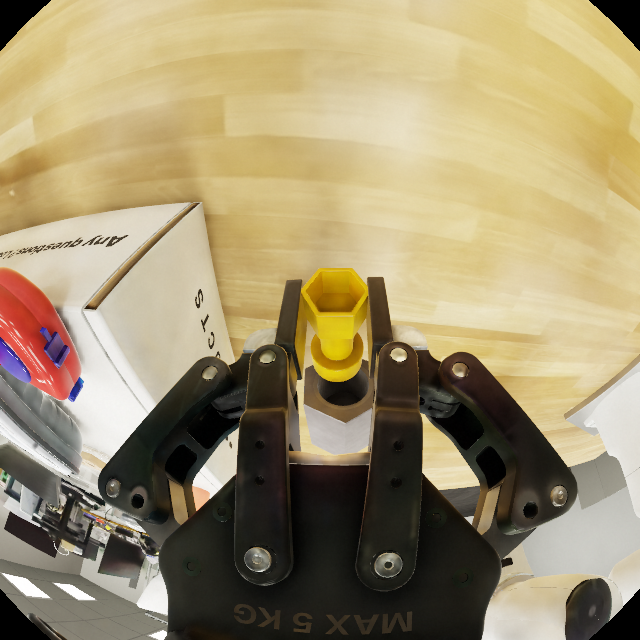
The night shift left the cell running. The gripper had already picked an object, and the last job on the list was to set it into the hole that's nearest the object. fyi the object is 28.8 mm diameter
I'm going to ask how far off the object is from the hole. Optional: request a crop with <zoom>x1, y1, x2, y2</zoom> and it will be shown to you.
<zoom>220, 220, 460, 460</zoom>
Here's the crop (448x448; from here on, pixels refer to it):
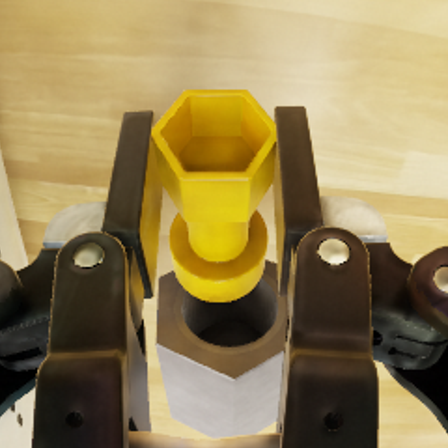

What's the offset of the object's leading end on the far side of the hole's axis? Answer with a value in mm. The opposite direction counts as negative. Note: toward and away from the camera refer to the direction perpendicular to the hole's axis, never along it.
12.5

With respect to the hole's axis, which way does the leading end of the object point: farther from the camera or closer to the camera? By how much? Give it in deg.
Farther, 16 deg

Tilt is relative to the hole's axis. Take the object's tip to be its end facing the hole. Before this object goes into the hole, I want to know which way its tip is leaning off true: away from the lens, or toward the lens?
Away from the lens
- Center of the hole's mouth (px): (229, 306)
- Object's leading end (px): (219, 260)
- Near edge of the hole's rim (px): (230, 347)
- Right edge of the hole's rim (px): (278, 304)
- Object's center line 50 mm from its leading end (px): (216, 171)
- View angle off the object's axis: 25 deg
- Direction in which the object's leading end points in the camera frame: [0.06, 0.54, 0.84]
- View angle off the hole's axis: 35 deg
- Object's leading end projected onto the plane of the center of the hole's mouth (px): (219, 275)
